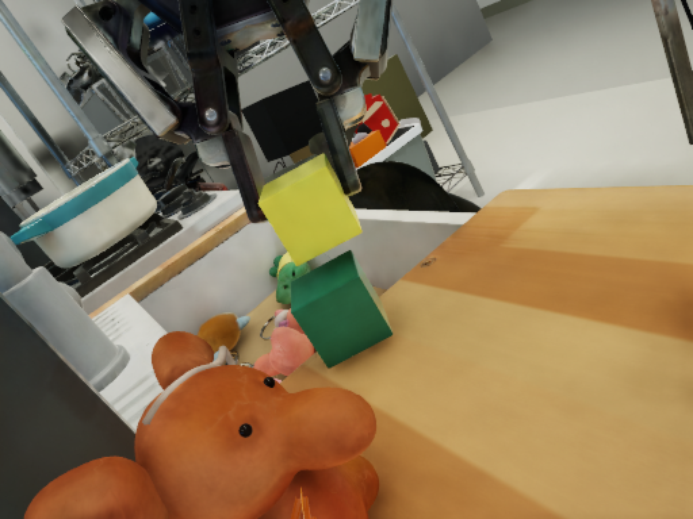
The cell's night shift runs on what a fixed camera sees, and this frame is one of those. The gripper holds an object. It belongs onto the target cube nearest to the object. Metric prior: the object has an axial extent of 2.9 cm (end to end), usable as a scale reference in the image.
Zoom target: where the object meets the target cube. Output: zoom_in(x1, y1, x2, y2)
zoom_in(220, 130, 460, 370)
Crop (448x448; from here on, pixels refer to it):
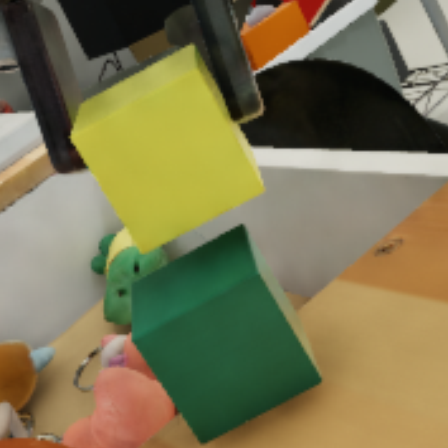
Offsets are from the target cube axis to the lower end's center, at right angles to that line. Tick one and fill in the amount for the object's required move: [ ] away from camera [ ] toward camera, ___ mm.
Toward camera, 14 mm
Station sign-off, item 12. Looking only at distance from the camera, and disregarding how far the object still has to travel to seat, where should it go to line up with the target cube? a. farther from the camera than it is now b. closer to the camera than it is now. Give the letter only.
b
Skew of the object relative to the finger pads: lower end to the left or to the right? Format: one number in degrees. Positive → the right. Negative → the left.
9
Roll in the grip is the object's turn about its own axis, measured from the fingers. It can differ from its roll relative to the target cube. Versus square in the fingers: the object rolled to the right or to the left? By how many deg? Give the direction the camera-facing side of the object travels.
right, 2°
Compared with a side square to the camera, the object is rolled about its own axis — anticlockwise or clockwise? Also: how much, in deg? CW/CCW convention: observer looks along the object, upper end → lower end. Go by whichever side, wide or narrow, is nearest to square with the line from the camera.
clockwise, 7°
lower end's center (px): x=201, y=202
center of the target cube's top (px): x=189, y=277
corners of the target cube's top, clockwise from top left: x=129, y=283, x=243, y=221, x=258, y=271, x=129, y=341
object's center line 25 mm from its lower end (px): x=144, y=104
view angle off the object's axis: 73°
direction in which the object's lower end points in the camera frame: [0.46, 0.82, 0.34]
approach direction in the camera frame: [0.48, 0.80, 0.36]
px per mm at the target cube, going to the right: 4.8
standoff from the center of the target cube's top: 8 mm
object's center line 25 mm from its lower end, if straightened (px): x=143, y=106
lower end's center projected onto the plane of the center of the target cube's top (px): x=219, y=233
